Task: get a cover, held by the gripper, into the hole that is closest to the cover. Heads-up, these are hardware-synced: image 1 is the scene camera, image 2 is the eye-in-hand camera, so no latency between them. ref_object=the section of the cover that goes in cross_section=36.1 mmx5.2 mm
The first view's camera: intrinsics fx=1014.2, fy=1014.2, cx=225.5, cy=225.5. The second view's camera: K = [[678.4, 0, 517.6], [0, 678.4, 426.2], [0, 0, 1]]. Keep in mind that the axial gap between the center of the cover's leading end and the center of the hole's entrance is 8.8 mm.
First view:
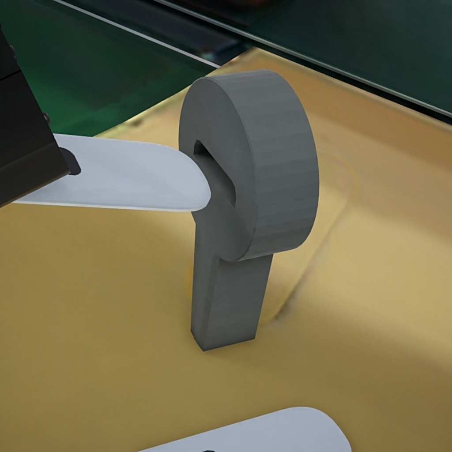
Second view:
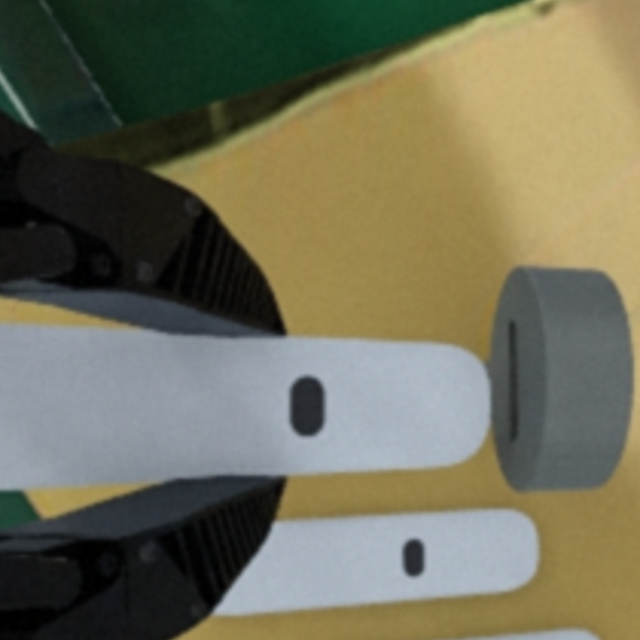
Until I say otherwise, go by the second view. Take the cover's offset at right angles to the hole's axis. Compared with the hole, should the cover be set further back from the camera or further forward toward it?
Further back
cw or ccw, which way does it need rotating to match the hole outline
ccw
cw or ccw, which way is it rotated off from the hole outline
cw
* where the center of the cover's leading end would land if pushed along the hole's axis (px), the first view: (224, 174)
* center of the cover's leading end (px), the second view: (490, 405)
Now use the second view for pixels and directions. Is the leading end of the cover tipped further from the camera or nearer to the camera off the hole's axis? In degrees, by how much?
15° further
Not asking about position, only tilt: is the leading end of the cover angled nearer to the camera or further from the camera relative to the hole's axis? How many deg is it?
15° further
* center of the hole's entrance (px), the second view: (513, 380)
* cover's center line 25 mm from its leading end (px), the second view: (418, 405)
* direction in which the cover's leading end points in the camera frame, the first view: [0.84, 0.04, 0.54]
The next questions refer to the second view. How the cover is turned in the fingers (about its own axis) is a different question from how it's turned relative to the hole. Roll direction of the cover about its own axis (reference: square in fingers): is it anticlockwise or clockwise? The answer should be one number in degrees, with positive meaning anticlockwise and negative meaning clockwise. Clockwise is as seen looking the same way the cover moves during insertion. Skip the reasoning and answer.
-1
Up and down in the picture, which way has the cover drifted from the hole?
Down
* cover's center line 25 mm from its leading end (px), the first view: (147, 173)
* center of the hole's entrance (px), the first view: (214, 170)
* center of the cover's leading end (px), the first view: (203, 178)
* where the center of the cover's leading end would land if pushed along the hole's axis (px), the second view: (516, 405)
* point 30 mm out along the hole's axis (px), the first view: (144, 182)
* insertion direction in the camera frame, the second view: [0.97, -0.01, 0.26]
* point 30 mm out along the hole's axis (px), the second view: (423, 379)
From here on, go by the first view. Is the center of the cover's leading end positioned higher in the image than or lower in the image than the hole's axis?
lower
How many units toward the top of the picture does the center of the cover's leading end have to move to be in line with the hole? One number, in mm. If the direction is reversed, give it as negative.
2.3
